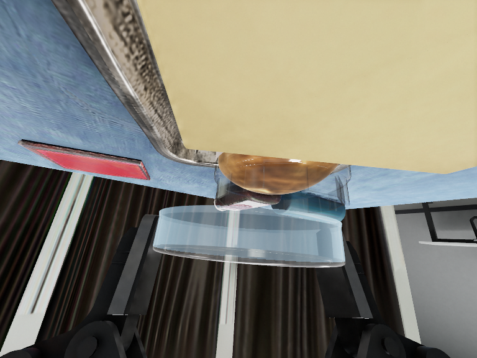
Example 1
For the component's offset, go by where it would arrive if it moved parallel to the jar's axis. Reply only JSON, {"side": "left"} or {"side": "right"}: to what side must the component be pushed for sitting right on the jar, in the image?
{"side": "right"}

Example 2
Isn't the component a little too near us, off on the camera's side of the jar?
Yes
